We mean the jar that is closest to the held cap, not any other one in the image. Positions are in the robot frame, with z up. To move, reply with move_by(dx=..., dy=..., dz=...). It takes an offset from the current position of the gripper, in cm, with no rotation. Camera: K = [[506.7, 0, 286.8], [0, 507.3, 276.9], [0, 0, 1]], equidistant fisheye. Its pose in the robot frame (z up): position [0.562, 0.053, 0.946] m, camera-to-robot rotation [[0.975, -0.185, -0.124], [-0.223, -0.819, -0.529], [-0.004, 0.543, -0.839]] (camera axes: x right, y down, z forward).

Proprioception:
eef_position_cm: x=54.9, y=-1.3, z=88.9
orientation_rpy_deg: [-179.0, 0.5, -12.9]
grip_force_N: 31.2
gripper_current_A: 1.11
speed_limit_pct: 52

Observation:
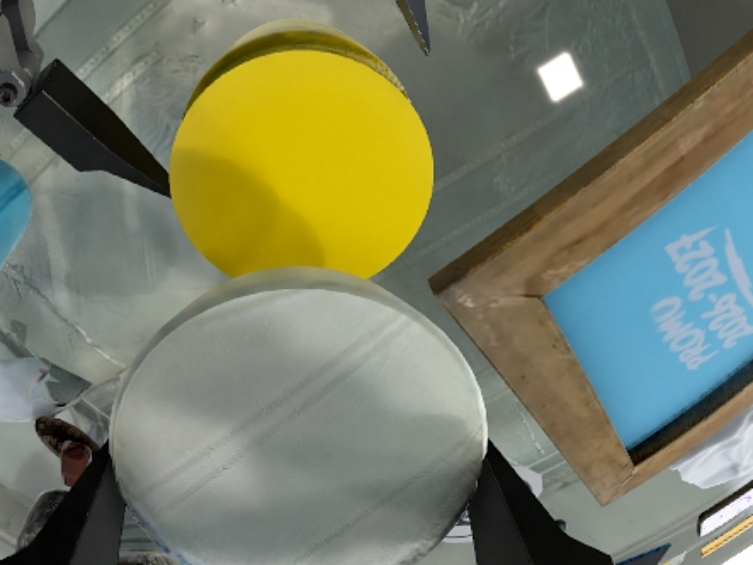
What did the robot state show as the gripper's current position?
x=54.9, y=-1.3, z=88.9
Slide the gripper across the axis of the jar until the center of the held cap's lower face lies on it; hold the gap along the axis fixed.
move_by(dx=0.8, dy=3.0, dz=0.0)
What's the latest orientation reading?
[-179.0, 0.5, -12.9]
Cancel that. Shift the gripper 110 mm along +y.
move_by(dx=0.0, dy=11.0, dz=0.0)
